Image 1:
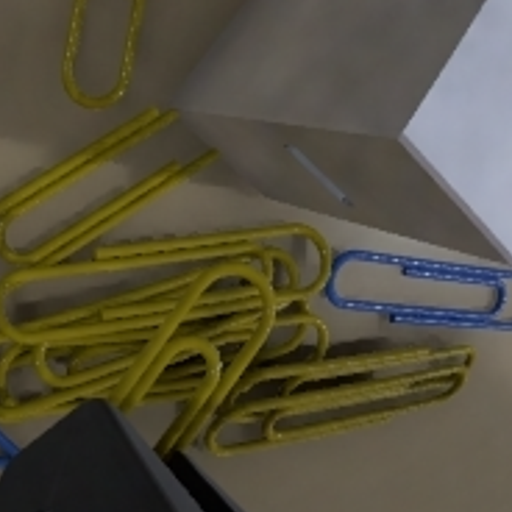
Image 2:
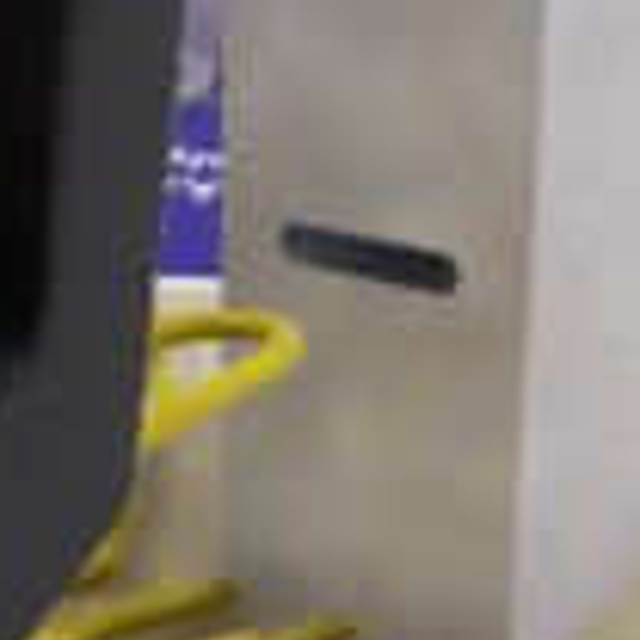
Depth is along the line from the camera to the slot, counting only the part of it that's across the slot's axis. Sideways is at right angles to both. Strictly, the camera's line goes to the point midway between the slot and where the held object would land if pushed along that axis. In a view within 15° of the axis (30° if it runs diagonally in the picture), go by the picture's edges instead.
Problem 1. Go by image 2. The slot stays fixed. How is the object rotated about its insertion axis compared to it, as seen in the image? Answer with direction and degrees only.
counterclockwise 8 degrees
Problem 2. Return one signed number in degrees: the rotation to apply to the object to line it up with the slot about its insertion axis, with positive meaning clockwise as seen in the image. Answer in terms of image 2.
8
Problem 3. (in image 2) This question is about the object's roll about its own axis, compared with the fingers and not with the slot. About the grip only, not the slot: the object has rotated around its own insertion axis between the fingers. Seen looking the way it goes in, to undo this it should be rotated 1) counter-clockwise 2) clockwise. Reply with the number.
2
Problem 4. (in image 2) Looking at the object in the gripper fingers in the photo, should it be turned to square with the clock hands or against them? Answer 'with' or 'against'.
with
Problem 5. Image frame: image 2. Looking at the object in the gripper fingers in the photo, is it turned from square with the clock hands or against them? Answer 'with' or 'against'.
against
